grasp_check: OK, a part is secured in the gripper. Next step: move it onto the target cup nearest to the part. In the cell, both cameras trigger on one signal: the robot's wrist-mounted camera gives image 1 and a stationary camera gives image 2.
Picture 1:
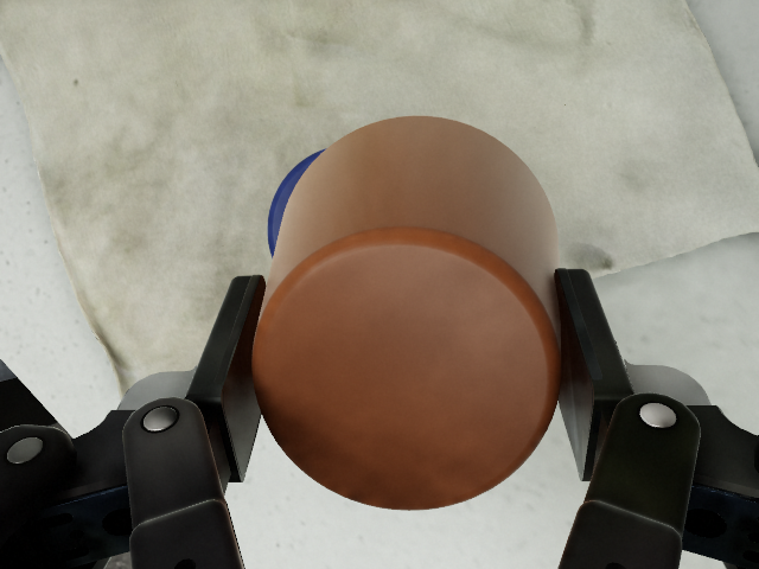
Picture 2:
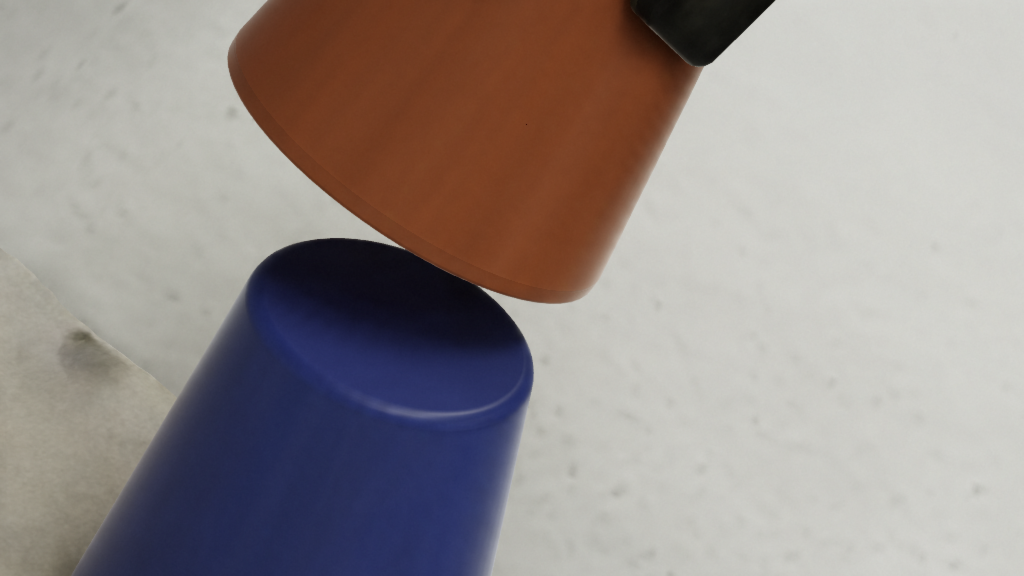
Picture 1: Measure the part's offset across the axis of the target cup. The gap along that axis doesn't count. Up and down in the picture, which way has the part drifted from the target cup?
Down
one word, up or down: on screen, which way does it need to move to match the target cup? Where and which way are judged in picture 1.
up
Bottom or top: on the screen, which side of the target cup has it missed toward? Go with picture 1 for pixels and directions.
bottom
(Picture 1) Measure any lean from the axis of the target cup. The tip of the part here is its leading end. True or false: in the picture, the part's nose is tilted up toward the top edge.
True
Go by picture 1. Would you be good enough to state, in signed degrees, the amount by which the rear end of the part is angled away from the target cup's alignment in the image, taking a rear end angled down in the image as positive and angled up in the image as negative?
+17°
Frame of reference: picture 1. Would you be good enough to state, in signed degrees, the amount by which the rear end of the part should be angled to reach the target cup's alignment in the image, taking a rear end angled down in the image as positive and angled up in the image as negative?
-17°
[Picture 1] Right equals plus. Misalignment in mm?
21.2 mm
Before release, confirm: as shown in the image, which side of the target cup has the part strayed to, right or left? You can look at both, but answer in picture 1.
Right
